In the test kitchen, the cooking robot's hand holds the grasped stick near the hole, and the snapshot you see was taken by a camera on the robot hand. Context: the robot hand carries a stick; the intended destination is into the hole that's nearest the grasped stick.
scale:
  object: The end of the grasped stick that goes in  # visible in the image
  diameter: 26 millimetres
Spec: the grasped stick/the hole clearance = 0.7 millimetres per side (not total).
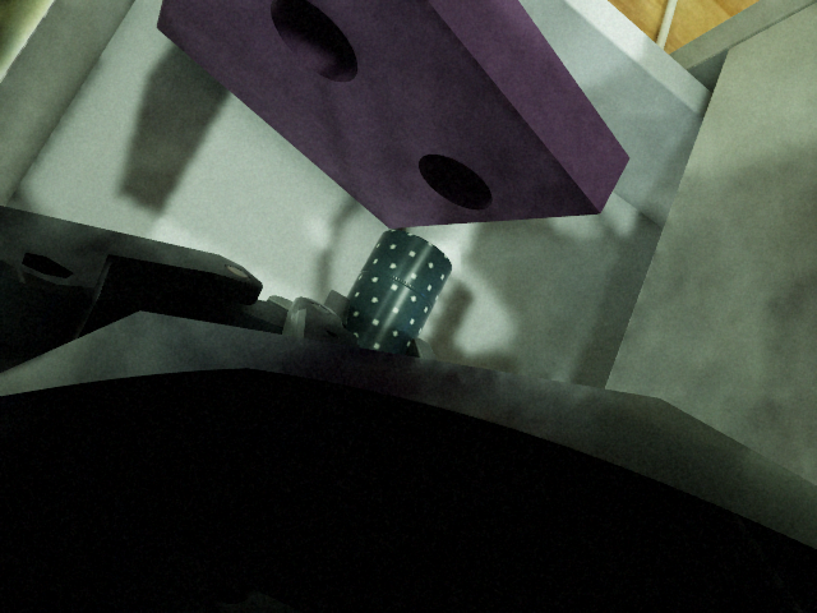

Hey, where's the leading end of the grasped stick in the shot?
(417, 252)

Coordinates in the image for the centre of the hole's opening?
(454, 183)

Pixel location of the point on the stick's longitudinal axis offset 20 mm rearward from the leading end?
(389, 304)

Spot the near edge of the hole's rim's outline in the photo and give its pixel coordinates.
(465, 165)

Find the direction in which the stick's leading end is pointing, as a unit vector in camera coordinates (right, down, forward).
[0.43, -0.86, 0.27]

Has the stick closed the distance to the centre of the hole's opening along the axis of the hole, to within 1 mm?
no

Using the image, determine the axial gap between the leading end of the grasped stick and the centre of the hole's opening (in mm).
24.9 mm

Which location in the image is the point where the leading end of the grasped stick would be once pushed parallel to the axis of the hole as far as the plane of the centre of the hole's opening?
(454, 191)

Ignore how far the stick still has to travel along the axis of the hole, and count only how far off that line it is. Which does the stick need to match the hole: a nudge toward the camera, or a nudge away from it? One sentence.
It needs a nudge toward the camera.

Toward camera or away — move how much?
5.4 mm toward the camera.

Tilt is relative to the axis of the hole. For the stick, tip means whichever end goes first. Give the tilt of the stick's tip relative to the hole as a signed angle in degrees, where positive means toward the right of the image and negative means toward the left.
-4°

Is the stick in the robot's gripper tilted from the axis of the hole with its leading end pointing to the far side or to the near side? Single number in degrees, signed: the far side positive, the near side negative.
4

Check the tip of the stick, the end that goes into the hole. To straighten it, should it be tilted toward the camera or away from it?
Toward the camera
